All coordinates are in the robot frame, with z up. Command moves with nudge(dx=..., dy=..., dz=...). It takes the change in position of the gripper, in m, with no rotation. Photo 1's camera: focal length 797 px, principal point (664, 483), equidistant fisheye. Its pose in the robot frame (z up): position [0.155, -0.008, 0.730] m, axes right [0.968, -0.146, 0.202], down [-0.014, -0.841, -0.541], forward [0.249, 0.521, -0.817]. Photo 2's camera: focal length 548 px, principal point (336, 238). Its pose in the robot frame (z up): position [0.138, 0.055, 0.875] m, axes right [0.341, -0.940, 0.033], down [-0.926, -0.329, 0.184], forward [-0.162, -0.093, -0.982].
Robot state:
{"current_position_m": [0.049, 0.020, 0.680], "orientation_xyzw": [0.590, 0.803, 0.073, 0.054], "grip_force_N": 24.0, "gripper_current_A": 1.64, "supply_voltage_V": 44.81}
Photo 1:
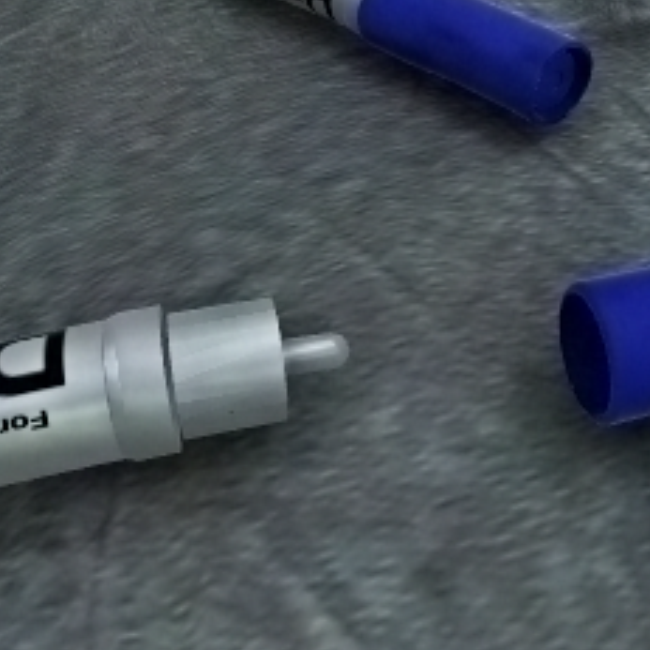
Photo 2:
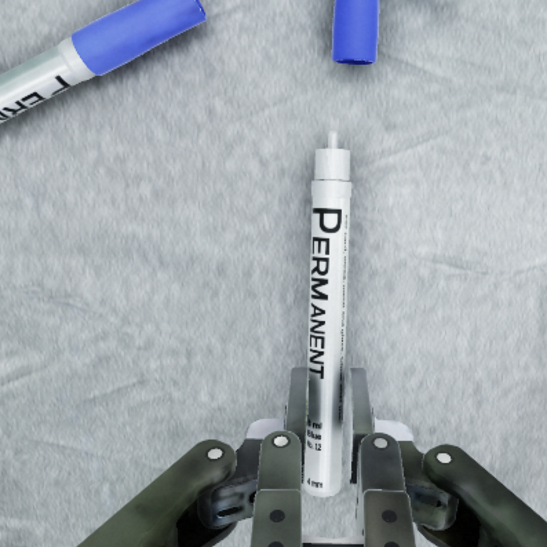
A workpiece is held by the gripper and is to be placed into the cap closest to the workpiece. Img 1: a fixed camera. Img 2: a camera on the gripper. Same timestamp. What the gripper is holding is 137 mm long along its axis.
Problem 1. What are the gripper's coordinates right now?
[0.049, 0.020, 0.680]
